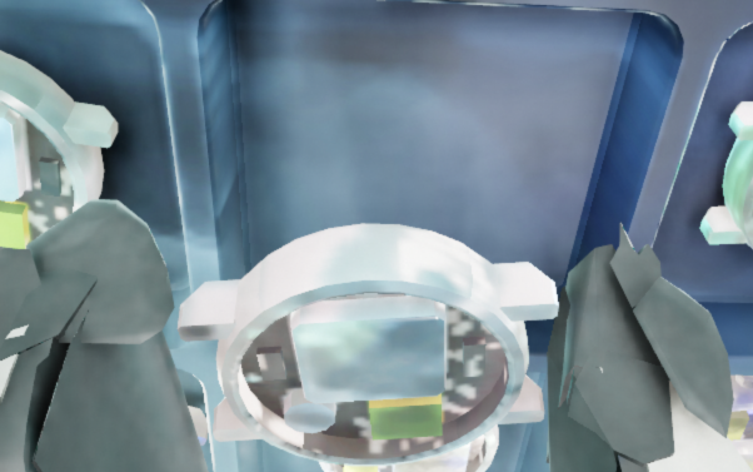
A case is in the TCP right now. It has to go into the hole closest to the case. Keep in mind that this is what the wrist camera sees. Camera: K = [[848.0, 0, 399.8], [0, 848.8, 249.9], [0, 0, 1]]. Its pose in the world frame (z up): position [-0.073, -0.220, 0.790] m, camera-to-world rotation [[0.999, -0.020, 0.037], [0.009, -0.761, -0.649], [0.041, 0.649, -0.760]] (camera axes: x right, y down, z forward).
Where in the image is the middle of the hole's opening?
x=427, y=206
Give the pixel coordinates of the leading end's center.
x=372, y=323
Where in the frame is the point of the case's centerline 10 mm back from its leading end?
x=374, y=387
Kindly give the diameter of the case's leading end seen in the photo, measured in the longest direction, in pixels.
287
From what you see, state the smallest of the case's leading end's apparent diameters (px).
190
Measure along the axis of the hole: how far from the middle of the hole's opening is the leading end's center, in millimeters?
23.6 mm
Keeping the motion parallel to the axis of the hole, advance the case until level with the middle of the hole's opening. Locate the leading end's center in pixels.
x=370, y=208
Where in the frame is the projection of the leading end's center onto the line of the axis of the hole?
x=439, y=319
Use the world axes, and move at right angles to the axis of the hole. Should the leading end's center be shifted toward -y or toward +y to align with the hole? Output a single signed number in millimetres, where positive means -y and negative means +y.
-0.3
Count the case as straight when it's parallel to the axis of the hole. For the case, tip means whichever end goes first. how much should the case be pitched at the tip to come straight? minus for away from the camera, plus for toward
-4°
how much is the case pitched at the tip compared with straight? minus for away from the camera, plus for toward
+4°
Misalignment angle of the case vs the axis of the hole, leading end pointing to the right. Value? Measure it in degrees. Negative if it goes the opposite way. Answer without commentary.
0
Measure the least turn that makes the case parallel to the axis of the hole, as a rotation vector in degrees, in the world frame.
[-4, 0, 0]
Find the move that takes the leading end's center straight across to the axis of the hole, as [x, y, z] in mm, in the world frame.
[8.4, 0.3, 0.0]
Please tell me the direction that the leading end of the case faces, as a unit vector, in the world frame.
[0.00, 0.06, -1.00]
